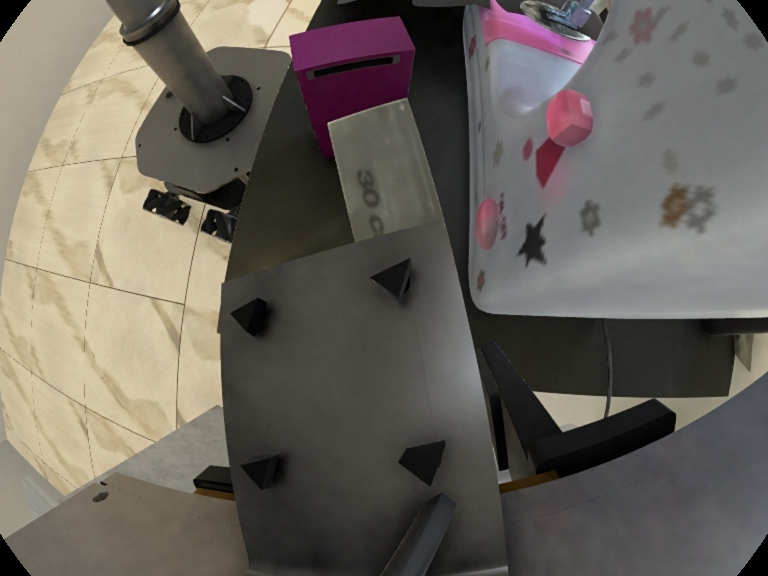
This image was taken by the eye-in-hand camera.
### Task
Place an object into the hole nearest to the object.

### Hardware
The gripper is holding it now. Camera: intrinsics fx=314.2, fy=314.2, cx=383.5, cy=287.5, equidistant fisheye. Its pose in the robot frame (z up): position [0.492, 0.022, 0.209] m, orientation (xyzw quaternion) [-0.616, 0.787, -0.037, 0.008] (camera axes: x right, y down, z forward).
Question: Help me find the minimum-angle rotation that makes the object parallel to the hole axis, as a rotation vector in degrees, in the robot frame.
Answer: [0, 5, 0]
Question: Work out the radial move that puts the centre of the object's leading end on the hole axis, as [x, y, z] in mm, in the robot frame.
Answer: [0.0, -0.6, -3.8]
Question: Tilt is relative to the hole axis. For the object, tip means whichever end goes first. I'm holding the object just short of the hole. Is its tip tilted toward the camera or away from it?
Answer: Toward the camera.
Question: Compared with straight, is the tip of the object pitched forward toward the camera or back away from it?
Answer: The tip is pitched forward toward the camera.
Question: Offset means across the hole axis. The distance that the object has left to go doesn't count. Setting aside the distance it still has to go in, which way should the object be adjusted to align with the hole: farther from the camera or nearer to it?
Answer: Farther
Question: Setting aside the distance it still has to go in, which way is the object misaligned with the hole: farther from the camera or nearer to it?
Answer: Nearer
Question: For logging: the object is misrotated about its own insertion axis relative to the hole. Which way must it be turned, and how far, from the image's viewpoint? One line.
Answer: clockwise 14 degrees
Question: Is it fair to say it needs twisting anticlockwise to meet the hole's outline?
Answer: No
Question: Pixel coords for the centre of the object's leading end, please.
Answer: (366, 110)
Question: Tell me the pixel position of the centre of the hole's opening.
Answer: (353, 66)
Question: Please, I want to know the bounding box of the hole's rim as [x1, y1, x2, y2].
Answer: [312, 56, 393, 78]
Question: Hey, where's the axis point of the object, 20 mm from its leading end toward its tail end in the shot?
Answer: (377, 149)
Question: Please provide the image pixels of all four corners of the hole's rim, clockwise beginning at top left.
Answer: (312, 71), (393, 56), (392, 63), (314, 78)
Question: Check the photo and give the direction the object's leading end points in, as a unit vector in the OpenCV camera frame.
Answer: [-0.24, -0.97, -0.04]
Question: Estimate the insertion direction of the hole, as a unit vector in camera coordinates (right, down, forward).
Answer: [-0.24, -0.97, 0.06]
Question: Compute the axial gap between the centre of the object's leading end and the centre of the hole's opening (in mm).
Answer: 32.4
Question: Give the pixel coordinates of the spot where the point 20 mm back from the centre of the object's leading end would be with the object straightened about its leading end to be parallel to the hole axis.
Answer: (377, 147)
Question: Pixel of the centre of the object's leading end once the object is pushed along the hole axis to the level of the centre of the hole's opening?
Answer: (351, 61)
